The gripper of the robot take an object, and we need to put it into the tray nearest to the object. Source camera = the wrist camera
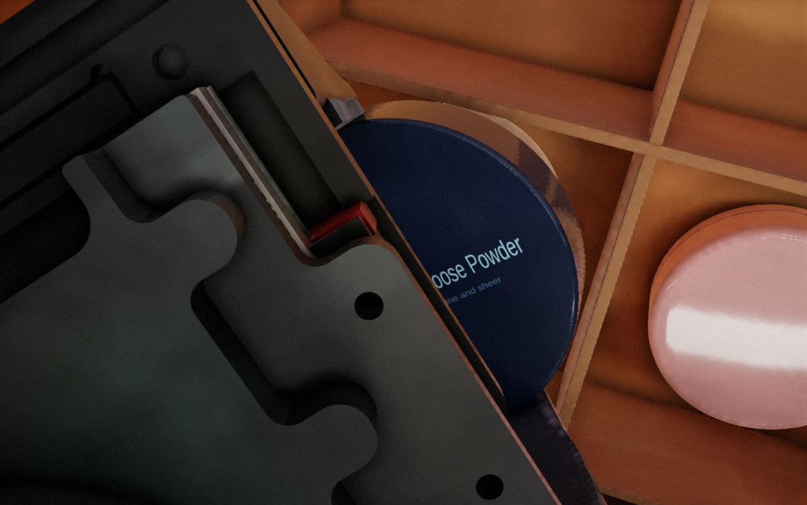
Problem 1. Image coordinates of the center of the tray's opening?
(415, 273)
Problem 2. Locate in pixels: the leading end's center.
(420, 260)
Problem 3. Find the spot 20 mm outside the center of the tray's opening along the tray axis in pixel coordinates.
(390, 312)
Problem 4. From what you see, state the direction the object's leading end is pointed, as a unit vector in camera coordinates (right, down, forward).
[0.28, -0.40, 0.87]
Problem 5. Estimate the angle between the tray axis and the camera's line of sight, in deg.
29°
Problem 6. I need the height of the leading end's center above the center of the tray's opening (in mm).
22.7 mm
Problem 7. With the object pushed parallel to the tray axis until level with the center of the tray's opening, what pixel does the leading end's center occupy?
(446, 219)
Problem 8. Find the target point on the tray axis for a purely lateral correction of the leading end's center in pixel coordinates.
(386, 318)
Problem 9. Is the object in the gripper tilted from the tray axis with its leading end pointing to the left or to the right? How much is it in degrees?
0°
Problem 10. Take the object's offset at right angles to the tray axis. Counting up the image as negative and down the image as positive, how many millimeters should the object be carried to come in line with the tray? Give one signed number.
+14.1 mm
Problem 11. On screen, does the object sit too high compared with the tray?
Yes
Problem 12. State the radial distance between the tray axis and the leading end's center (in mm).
15.8 mm
